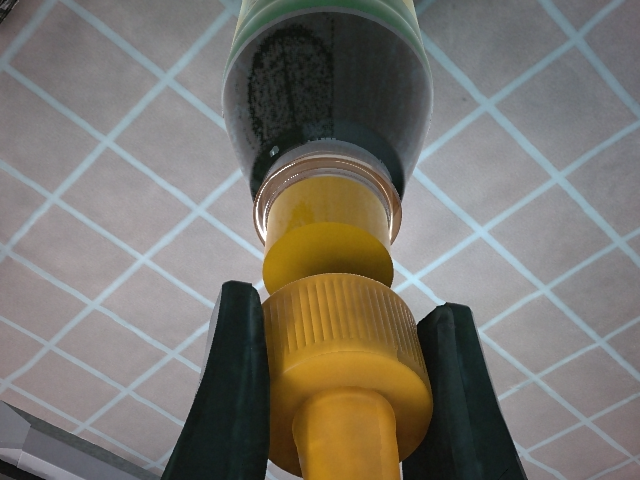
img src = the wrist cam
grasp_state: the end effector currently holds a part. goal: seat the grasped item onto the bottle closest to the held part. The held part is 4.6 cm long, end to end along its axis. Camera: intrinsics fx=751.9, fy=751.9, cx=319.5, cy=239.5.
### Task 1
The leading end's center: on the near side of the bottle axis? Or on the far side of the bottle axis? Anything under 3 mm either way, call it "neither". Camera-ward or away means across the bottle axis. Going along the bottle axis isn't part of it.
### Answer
far side
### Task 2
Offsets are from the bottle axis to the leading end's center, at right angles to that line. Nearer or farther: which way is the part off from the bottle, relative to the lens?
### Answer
Farther
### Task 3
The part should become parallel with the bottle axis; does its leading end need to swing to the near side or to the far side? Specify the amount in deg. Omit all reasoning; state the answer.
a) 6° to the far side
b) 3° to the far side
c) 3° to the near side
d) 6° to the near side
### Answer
d
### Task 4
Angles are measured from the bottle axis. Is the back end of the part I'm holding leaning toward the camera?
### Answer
Yes.
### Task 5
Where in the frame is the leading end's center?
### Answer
[330, 343]
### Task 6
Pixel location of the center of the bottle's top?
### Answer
[327, 275]
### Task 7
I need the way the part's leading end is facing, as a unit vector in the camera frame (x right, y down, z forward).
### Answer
[-0.08, -0.52, 0.85]
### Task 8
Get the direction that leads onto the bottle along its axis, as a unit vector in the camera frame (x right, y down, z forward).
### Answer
[0.01, -0.61, 0.79]
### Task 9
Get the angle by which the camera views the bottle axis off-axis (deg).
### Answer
40
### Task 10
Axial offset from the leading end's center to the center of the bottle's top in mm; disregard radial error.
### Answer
13.4 mm
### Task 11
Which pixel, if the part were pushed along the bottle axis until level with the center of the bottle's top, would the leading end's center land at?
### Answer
[330, 294]
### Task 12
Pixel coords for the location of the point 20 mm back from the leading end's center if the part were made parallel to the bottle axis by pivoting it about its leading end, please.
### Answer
[331, 432]
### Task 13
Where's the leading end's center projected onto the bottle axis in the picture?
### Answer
[327, 323]
